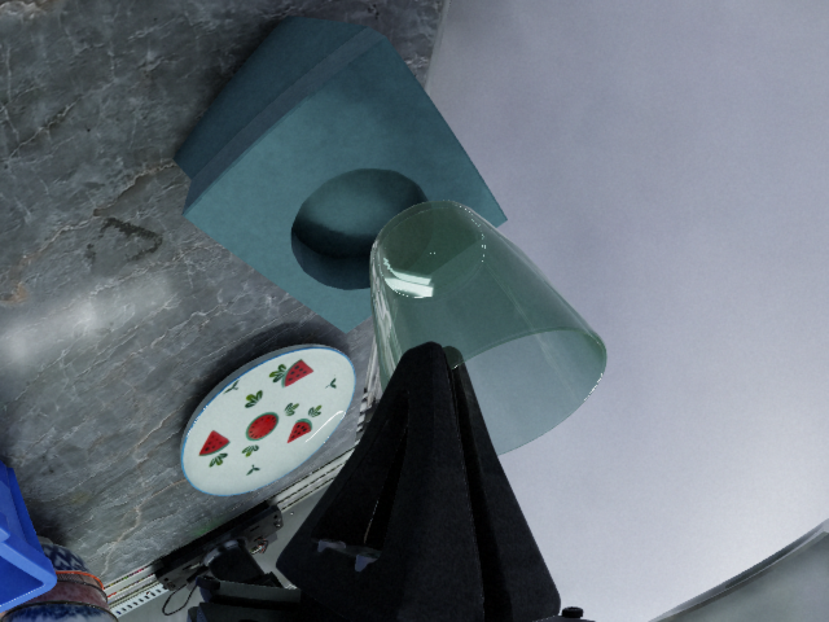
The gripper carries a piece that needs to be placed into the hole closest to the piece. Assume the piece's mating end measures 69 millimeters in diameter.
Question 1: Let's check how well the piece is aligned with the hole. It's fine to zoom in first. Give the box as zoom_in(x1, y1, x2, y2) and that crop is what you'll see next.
zoom_in(210, 80, 580, 450)
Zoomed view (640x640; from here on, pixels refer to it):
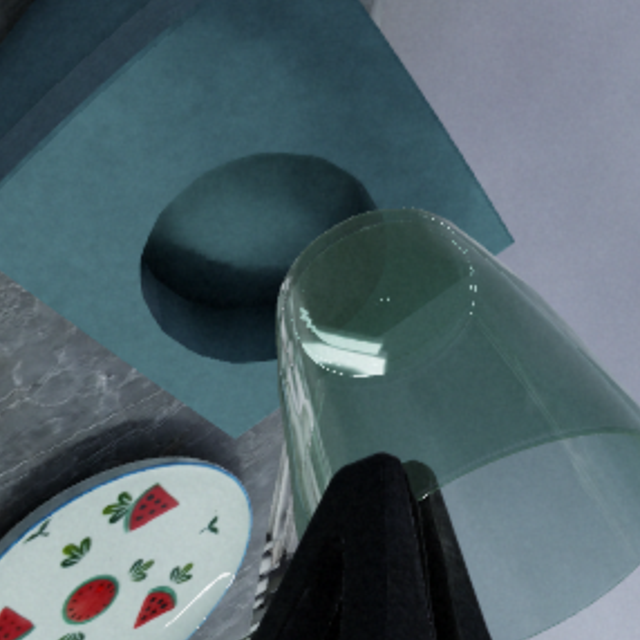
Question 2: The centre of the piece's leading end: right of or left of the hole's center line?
Right
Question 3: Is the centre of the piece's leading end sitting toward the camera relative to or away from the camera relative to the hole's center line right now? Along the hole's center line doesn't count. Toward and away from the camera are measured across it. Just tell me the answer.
Away
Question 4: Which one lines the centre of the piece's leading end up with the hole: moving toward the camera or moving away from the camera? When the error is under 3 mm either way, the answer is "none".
Toward
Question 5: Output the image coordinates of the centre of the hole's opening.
(267,267)
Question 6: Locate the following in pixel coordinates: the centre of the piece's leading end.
(379,296)
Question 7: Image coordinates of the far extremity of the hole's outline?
(309,349)
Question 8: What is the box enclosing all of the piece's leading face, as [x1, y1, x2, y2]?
[275, 205, 476, 374]
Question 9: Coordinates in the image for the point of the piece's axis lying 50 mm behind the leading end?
(441,423)
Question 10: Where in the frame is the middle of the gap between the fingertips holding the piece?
(380,475)
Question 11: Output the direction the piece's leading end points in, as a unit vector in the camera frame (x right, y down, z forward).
[-0.27, -0.69, 0.67]
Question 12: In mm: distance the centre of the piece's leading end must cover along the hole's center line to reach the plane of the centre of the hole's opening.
11 mm
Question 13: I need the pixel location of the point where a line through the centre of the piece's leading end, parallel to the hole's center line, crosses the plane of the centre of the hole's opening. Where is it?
(367,274)
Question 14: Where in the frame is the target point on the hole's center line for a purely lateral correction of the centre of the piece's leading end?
(275,289)
